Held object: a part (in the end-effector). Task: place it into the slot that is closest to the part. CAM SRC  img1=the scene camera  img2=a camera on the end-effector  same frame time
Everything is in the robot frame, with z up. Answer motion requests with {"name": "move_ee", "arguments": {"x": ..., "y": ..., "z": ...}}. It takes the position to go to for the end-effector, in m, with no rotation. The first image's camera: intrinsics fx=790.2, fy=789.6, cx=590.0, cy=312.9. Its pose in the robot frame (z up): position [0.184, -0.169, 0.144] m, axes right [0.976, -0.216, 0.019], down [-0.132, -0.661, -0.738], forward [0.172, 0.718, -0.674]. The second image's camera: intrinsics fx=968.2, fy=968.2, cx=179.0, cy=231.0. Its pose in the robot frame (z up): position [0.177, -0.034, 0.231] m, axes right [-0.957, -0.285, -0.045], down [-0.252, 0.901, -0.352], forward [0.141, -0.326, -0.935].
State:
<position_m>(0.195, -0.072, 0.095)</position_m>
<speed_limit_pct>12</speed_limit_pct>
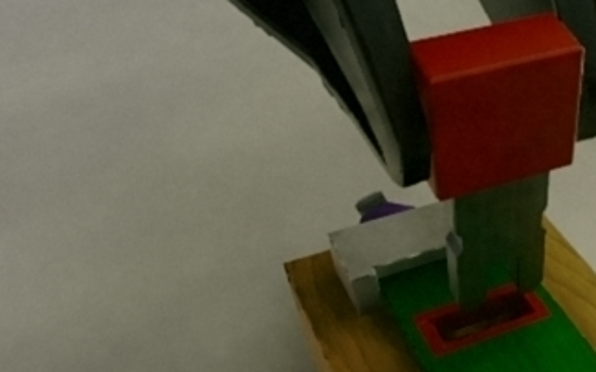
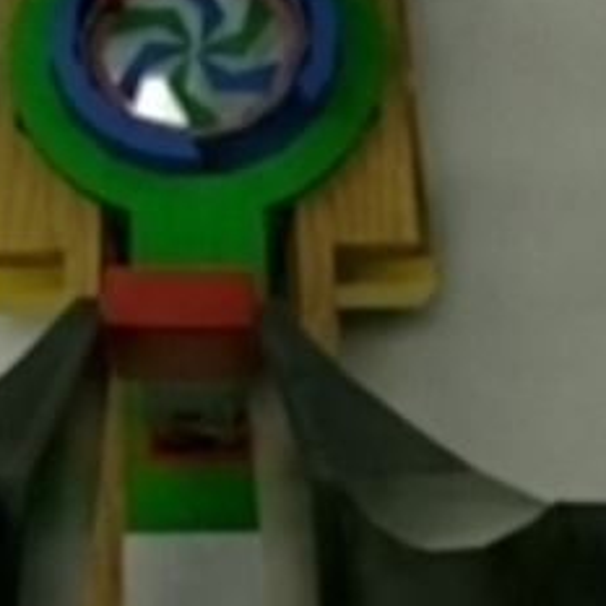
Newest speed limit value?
12%
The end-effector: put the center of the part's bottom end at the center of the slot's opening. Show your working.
Now at (0.195, -0.072, 0.095)
Move by (-0.003, 0.001, -0.005)
x: 0.195 - 0.003 = 0.192
y: -0.072 + 0.001 = -0.071
z: 0.095 - 0.005 = 0.090
=> {"name": "move_ee", "arguments": {"x": 0.192, "y": -0.071, "z": 0.090}}
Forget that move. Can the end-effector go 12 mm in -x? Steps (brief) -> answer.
Now at (0.195, -0.072, 0.095)
Move by (-0.012, 0.000, 0.000)
x: 0.195 - 0.012 = 0.183
y: -0.072 + 0.000 = -0.072
z: 0.095 + 0.000 = 0.095
=> {"name": "move_ee", "arguments": {"x": 0.183, "y": -0.072, "z": 0.095}}
